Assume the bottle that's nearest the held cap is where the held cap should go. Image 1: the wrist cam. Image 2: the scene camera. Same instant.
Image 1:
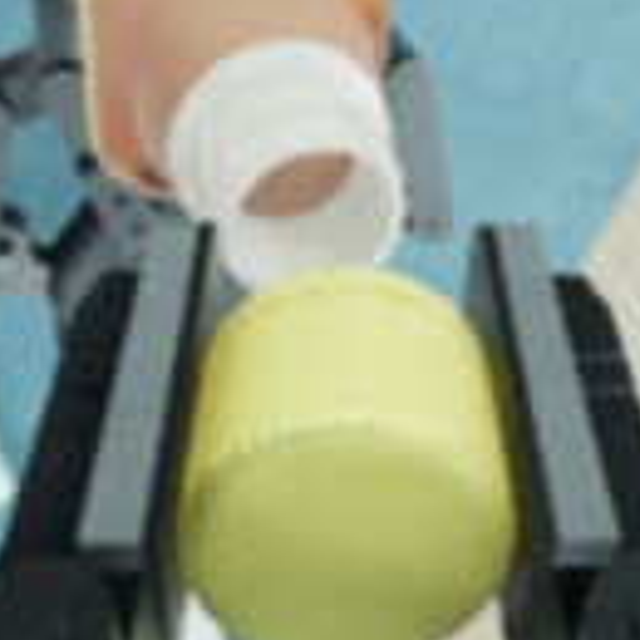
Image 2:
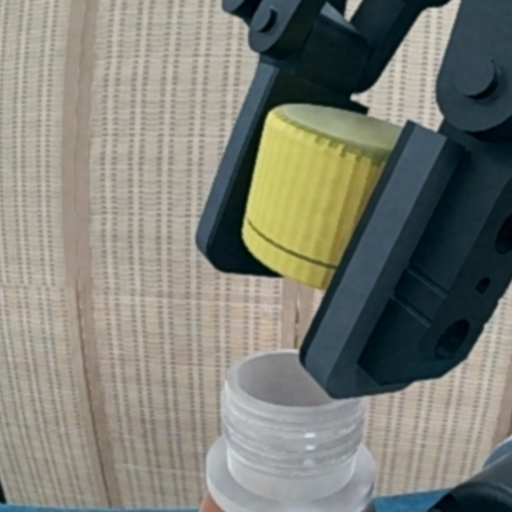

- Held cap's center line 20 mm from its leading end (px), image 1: (347, 545)
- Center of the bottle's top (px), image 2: (295, 376)
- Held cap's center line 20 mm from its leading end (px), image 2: (365, 136)
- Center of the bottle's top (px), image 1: (315, 223)

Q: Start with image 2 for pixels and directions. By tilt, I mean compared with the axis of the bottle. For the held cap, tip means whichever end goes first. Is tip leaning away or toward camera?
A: away

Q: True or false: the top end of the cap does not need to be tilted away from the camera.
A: False
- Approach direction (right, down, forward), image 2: [-0.09, 0.95, 0.30]
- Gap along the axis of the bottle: 23.3 mm

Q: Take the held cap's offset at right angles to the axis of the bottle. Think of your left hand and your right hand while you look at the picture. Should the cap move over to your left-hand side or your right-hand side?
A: It should move over to the left-hand side.

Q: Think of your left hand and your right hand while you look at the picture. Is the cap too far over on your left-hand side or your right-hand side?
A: It's too far over on the right-hand side.
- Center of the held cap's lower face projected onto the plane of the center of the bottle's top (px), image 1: (297, 255)

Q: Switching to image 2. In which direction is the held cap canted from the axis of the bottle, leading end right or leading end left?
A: Left
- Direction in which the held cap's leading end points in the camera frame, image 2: [-0.26, 0.84, 0.47]
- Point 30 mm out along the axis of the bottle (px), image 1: (386, 387)
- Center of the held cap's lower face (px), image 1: (344, 381)
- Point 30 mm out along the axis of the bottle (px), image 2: (305, 209)
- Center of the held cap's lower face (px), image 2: (333, 250)
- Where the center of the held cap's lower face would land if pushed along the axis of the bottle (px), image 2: (323, 376)

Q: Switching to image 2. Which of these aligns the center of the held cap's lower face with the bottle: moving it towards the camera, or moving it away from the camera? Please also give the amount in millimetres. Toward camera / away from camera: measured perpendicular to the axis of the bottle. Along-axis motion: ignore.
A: Towards, 0.9 mm
